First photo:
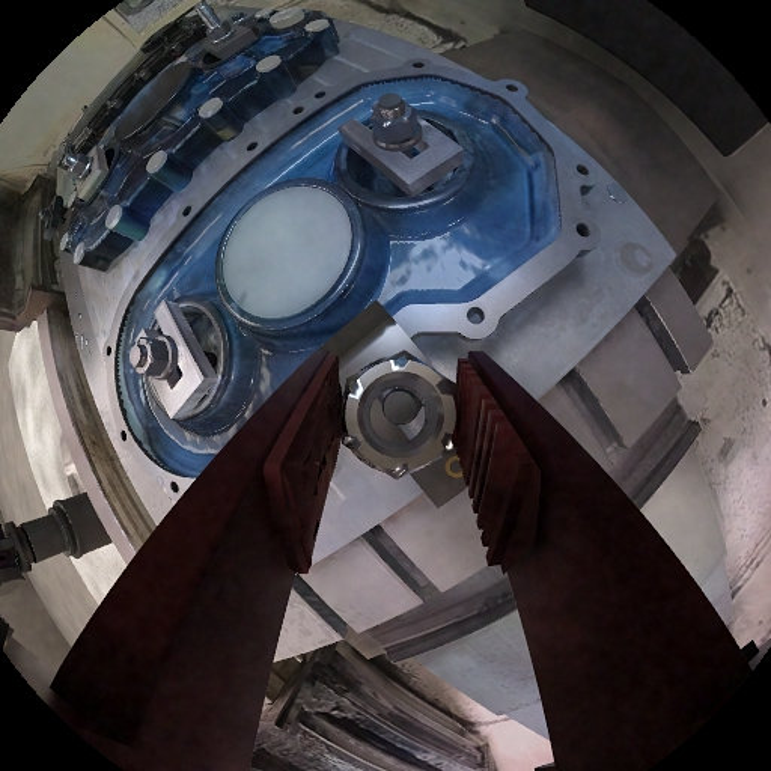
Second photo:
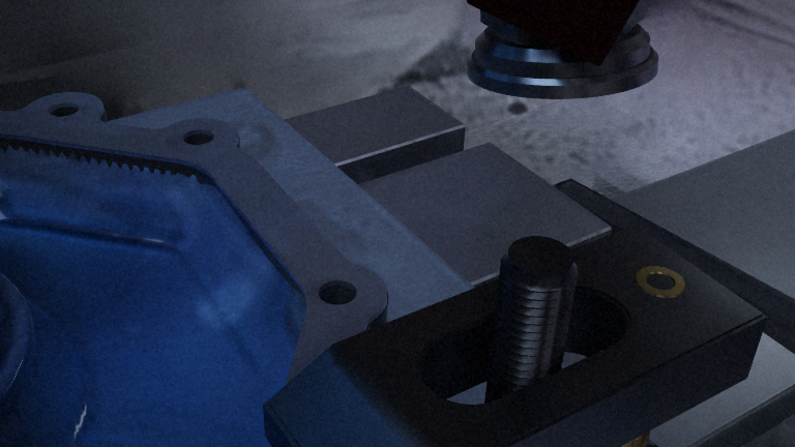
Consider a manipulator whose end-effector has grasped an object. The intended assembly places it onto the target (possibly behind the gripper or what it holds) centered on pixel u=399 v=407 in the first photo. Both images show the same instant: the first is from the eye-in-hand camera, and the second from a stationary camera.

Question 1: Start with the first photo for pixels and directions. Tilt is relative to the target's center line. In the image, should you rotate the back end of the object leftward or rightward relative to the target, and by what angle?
Leftward, 9°
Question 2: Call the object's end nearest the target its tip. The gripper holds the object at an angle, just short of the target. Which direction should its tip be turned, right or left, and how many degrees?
Right, 9 degrees
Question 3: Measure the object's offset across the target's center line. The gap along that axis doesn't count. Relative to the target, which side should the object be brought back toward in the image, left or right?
Left
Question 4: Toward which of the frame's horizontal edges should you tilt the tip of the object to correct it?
Toward the top edge
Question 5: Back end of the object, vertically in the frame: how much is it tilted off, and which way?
6°, up
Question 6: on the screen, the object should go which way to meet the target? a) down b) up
a
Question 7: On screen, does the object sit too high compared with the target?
Yes
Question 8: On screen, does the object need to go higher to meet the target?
No
